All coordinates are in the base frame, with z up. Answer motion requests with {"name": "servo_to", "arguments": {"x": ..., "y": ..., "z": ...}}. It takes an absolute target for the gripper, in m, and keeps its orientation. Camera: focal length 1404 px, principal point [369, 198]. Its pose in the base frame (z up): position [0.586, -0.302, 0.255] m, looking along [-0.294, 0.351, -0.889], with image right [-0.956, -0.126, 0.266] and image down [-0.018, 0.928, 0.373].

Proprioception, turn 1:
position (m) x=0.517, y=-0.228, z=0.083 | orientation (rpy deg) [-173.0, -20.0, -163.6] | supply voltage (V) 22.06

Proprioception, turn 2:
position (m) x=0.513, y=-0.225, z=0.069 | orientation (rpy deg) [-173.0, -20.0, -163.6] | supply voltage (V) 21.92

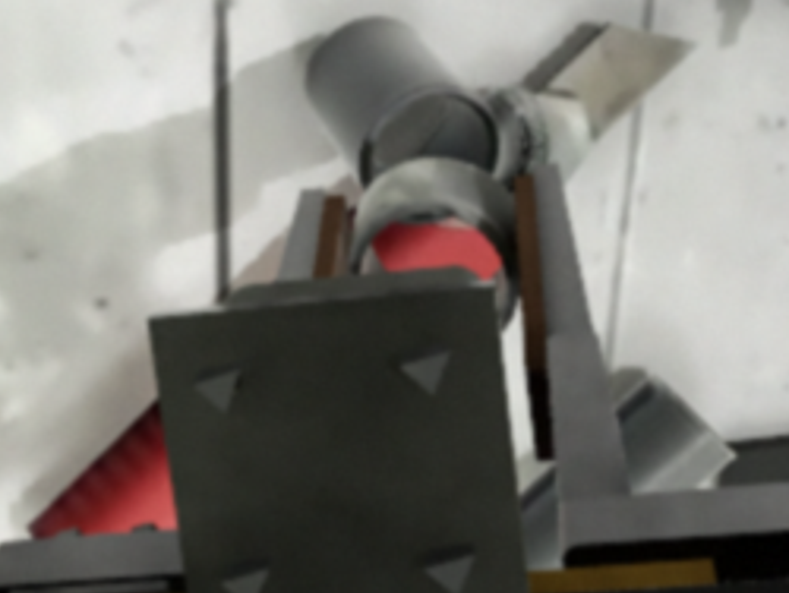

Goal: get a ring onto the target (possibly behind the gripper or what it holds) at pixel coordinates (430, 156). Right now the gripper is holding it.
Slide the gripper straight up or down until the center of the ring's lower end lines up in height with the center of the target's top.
{"name": "servo_to", "arguments": {"x": 0.513, "y": -0.225, "z": 0.051}}
